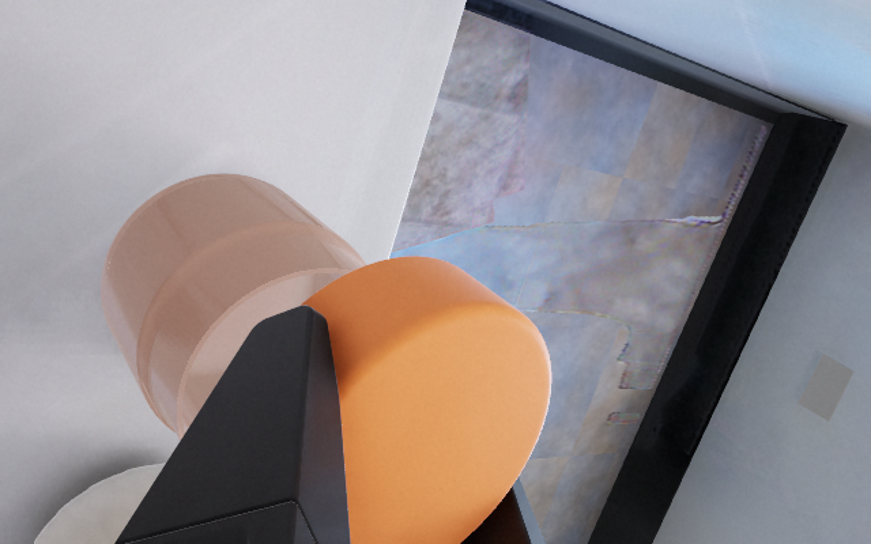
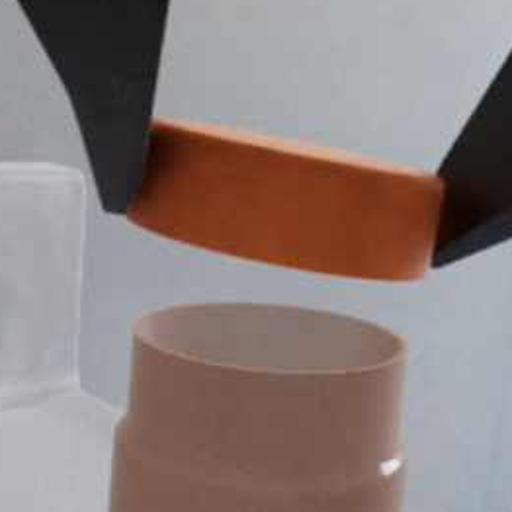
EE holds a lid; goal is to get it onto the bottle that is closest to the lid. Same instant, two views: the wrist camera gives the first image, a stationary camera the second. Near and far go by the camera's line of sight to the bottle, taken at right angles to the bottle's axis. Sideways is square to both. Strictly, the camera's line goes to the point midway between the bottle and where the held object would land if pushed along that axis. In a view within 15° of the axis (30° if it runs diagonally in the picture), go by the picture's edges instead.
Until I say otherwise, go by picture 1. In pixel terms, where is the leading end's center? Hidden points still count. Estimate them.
[371, 399]
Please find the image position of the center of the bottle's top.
[305, 386]
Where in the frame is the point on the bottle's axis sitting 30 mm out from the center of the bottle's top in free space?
[381, 477]
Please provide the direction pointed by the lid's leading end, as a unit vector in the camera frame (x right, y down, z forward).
[-0.60, -0.43, 0.67]
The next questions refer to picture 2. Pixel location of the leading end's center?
[277, 243]
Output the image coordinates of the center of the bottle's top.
[272, 333]
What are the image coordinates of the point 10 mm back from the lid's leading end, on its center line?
[288, 189]
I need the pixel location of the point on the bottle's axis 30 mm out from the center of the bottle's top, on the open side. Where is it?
[287, 166]
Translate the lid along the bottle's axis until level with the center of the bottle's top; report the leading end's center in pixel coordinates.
[270, 323]
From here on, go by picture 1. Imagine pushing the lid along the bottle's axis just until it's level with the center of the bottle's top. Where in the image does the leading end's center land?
[333, 359]
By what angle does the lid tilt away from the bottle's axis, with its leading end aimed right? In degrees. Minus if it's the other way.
-2
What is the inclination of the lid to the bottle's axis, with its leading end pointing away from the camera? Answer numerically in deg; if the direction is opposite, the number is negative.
-6
